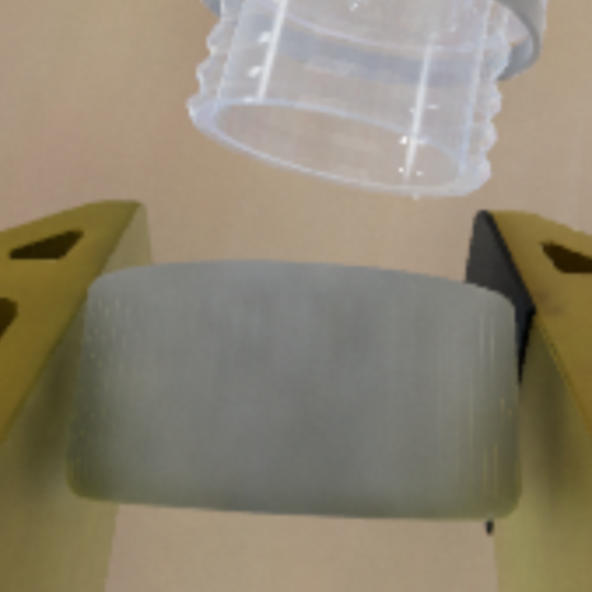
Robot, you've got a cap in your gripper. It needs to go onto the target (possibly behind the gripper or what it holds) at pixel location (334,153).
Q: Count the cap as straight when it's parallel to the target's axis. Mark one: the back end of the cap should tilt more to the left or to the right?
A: left

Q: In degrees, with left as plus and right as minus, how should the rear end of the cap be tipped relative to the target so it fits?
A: +10°

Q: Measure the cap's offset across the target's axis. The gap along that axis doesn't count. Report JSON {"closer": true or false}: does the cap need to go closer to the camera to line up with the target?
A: {"closer": false}

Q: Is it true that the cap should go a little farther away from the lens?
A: Yes

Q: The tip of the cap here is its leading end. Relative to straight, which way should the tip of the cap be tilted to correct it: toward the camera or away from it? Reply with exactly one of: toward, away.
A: toward
